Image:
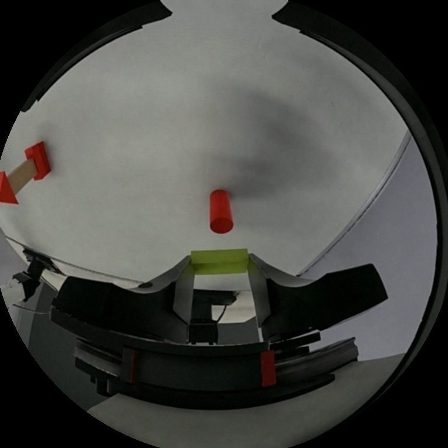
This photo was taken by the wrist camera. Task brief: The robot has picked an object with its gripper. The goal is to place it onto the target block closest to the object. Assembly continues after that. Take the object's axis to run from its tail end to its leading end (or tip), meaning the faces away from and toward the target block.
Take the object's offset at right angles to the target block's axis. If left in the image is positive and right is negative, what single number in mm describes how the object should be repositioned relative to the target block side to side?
-4.2 mm
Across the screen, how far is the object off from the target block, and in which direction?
4.2 mm to the left
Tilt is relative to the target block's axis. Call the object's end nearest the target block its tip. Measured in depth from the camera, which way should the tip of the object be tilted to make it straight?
Away from the camera
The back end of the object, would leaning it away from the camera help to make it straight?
No
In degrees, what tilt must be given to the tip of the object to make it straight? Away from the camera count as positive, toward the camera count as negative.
+4°
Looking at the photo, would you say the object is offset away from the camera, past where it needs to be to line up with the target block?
Yes
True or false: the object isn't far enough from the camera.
False
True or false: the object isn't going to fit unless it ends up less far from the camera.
True
